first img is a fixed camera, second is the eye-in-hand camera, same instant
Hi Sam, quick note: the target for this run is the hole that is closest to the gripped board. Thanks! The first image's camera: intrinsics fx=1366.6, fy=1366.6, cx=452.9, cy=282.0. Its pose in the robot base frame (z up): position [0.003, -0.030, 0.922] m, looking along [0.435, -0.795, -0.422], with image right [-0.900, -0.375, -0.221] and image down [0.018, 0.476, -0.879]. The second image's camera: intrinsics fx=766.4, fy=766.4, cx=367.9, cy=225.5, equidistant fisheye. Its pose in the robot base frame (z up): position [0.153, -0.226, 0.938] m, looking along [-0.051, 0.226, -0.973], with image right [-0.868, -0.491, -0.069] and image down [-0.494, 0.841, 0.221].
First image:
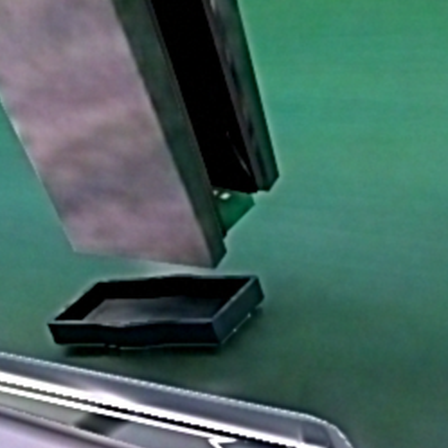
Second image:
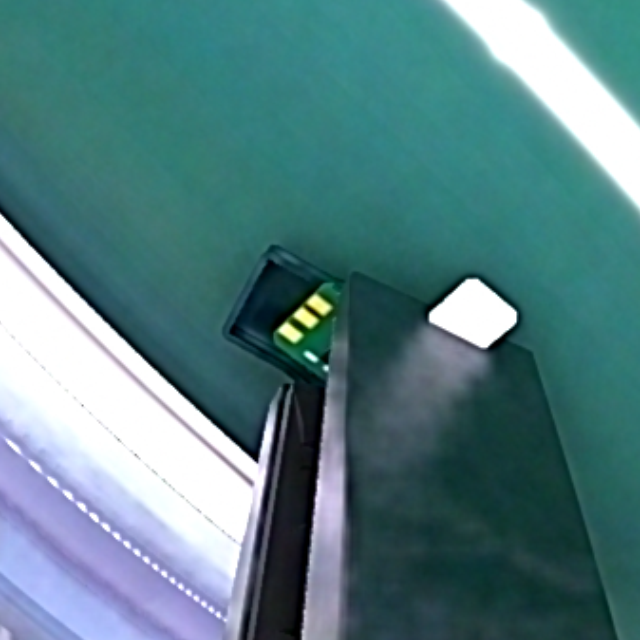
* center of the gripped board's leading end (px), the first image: (169, 206)
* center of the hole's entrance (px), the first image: (151, 300)
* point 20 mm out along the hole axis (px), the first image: (110, 186)
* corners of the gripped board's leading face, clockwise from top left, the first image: (83, 210), (128, 171), (258, 201), (214, 245)
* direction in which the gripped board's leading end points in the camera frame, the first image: [0.21, 0.75, 0.63]
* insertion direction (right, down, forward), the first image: [0.22, 0.88, 0.42]
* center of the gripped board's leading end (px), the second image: (389, 375)
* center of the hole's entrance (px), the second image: (342, 349)
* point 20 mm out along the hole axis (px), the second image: (326, 412)
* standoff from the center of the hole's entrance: 13.8 mm
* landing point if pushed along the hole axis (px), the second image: (393, 335)
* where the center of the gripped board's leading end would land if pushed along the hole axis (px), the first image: (195, 283)

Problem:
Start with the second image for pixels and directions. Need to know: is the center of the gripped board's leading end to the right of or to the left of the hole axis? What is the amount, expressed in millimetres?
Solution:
right, 6.6 mm

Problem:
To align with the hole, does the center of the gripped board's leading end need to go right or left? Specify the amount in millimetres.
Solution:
left, 6.6 mm

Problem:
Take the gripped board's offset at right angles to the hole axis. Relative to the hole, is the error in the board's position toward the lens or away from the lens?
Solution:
Toward the lens

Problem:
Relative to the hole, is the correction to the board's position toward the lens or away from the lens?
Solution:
Away from the lens

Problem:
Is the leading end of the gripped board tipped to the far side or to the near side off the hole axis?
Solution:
near side

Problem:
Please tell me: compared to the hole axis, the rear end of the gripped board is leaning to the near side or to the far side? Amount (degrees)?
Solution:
far side, 13.9°
